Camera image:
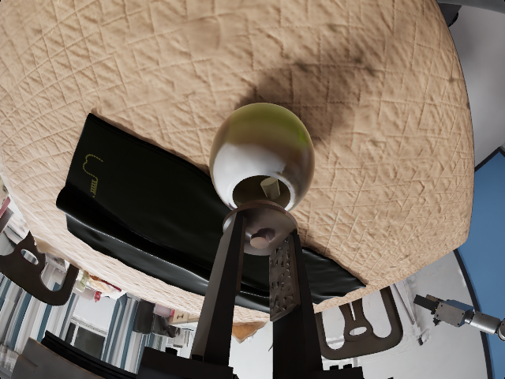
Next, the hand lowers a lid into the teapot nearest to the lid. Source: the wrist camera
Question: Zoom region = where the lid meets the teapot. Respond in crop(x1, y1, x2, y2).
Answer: crop(180, 170, 310, 300)
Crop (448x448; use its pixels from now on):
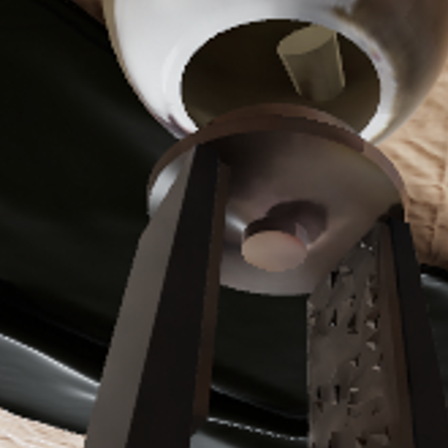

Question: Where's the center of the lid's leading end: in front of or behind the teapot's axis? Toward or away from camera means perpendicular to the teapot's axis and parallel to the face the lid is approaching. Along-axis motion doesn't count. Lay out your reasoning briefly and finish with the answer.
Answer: Leading end at [279, 175], teapot at [280, 96]
Gap along the axis ≈ 17.6 mm
Pushed straight in, it lands at [281, 105]
Its miss has a component of 9.4 px away from the viewer
Scale that way ≈ 3.52 px/mm
Offset = 9.4 / 3.52 = 2.7 mm
=> behind

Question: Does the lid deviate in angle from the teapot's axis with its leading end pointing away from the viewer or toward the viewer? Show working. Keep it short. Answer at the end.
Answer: If it were straight, the lid would be seen about 52° from end-on
It's seen about 47° from end-on
Its rear end leans 52 - 47 = 5° toward the viewer, so its leading end points away from the viewer
=> away

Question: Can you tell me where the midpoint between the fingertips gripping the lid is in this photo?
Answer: [272, 237]

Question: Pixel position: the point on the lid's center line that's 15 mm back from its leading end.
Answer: [275, 240]

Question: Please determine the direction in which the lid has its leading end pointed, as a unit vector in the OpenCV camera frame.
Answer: [0.07, -0.62, 0.78]

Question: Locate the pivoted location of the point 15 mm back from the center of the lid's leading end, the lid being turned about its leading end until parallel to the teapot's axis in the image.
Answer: [277, 244]

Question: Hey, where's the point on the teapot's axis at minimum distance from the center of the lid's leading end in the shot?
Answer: [278, 166]
